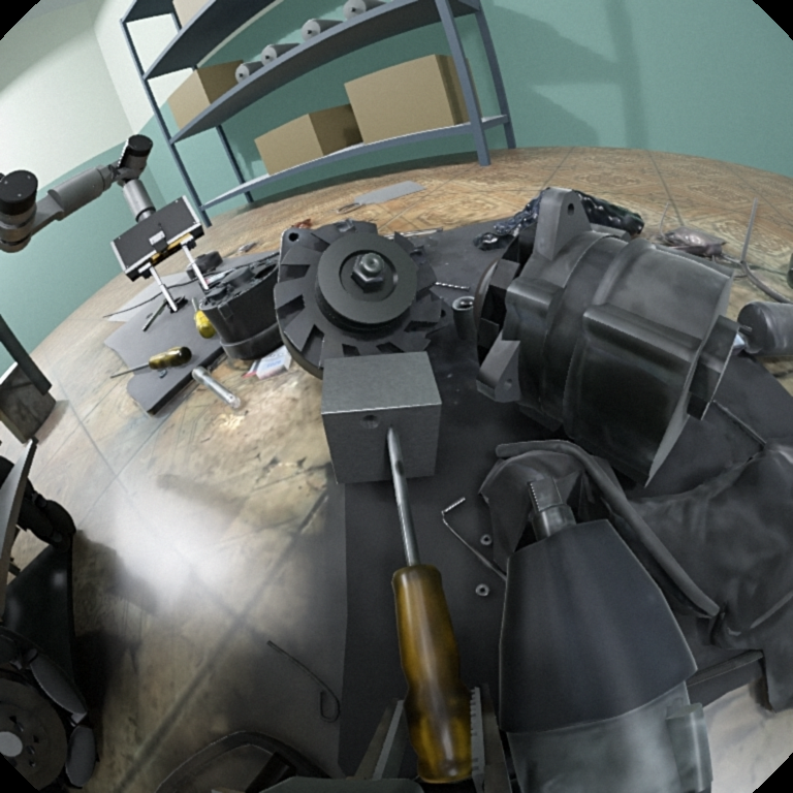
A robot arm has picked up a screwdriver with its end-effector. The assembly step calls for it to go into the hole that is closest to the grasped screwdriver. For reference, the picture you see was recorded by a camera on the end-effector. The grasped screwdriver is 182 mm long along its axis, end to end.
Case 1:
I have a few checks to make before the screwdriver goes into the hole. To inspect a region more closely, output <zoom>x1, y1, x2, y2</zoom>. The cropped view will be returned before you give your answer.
<zoom>330, 380, 440, 490</zoom>
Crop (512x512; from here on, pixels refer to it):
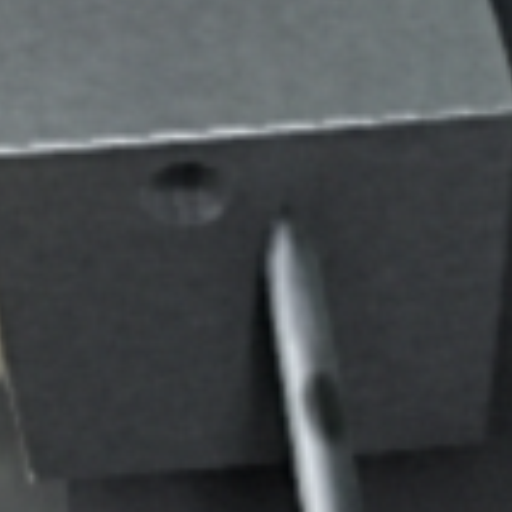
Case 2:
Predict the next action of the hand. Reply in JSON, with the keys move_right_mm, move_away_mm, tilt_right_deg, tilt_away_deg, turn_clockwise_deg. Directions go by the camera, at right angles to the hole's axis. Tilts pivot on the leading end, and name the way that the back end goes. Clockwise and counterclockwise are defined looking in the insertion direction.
{"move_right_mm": -11.6, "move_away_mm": -2.1, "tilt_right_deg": -1, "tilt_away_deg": -4, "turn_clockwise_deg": 0}
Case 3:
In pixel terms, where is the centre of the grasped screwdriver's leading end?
[282, 208]
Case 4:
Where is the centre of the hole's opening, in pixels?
[186, 195]
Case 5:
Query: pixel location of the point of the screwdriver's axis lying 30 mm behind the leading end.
[316, 408]
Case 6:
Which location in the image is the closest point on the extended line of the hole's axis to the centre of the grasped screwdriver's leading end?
[187, 206]
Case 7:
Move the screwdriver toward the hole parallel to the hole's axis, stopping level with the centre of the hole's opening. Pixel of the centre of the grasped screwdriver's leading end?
[281, 196]
